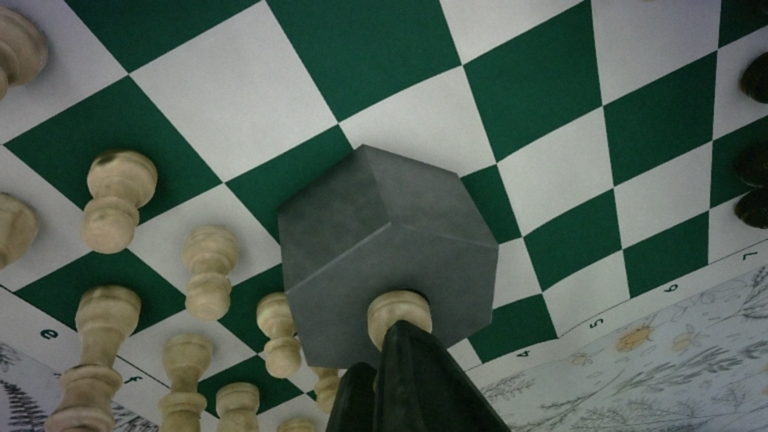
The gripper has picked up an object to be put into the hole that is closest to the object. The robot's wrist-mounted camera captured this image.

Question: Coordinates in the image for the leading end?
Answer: (398,312)
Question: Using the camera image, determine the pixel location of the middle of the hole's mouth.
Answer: (398,310)
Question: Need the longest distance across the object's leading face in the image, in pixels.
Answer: 62
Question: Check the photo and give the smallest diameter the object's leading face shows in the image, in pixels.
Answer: 44
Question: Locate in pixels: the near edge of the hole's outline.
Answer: (392,291)
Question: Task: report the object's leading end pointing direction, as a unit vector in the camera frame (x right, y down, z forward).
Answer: [-0.05, -0.57, 0.82]
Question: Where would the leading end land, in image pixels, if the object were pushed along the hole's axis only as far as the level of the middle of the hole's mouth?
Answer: (396,305)
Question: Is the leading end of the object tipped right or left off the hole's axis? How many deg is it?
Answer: 8° right
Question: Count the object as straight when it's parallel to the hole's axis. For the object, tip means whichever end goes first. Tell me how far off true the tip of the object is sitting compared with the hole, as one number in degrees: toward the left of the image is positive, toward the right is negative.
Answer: -8°
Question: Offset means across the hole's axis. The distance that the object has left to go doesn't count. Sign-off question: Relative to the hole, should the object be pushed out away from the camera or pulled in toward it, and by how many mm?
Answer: Out away from the camera, 2.5 mm
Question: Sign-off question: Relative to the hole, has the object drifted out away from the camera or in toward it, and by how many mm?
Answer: In toward the camera, 2.5 mm
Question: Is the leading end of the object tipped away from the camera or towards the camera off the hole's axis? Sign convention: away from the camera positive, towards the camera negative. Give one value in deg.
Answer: 7
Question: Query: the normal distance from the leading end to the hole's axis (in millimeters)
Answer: 2.5
